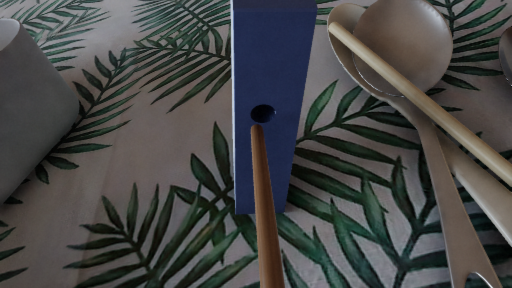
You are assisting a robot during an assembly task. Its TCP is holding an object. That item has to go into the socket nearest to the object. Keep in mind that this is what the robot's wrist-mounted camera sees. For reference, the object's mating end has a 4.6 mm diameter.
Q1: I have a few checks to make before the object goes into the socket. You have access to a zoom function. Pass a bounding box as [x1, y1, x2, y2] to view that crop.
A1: [190, 70, 320, 200]
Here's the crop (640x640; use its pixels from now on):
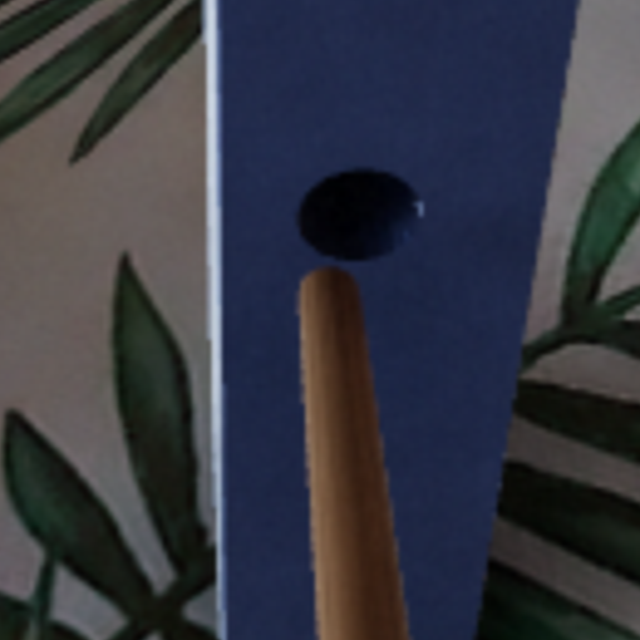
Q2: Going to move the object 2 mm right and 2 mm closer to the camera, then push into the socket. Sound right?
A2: Yes. It's already straight, so go ahead.
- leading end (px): [328, 280]
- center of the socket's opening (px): [359, 216]
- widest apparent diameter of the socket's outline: 125 px
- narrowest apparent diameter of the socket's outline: 91 px
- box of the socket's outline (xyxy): [297, 169, 421, 261]
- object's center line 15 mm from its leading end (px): [347, 478]
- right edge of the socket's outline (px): [421, 209]
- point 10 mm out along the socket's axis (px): [373, 337]
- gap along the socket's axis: 3 mm
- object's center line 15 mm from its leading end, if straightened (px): [347, 477]
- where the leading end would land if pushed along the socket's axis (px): [324, 241]
